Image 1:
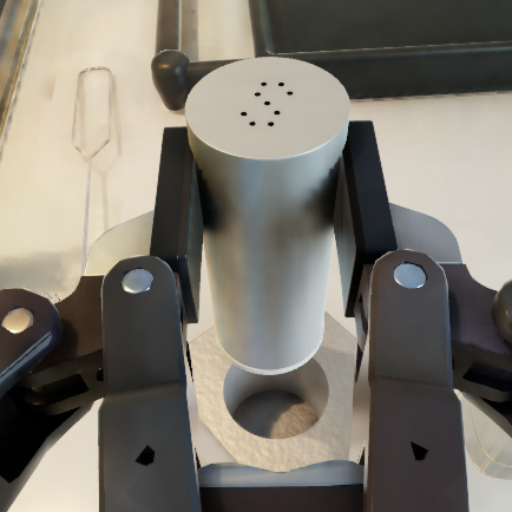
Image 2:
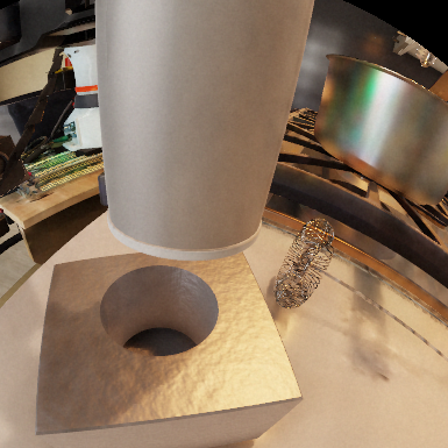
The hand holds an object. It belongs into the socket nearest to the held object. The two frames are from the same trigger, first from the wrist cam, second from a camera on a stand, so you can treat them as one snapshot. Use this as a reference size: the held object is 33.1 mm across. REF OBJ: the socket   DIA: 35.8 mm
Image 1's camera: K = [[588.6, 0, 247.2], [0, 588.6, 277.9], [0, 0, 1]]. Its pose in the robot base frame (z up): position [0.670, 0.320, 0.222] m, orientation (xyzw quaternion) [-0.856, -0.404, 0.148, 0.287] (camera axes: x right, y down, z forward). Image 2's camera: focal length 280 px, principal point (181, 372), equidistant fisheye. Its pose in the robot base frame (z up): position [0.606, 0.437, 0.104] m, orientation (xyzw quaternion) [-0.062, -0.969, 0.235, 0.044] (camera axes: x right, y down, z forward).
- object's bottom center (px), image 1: (268, 326)
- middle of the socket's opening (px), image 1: (275, 388)
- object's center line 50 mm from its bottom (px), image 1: (268, 211)
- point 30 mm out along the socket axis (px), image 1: (277, 342)
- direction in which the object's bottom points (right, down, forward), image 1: [0.03, 0.60, 0.80]
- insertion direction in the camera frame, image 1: [0.02, 0.61, 0.79]
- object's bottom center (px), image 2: (184, 215)
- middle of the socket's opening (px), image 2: (159, 304)
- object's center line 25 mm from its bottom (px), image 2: (193, 103)
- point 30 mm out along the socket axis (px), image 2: (158, 216)
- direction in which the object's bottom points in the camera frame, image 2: [-0.05, 0.47, 0.88]
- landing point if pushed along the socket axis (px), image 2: (177, 306)
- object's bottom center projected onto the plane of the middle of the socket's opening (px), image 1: (268, 375)

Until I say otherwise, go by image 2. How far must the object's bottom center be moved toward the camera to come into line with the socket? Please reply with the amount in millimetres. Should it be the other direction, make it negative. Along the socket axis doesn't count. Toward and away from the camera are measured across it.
-0.5

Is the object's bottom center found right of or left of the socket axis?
right

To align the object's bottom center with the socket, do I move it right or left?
left

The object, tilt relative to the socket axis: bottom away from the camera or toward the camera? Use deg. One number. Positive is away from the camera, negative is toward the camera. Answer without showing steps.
-1

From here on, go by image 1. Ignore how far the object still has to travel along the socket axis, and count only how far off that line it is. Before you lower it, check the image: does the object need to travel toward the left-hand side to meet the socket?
No

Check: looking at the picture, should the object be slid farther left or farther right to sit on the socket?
Farther right
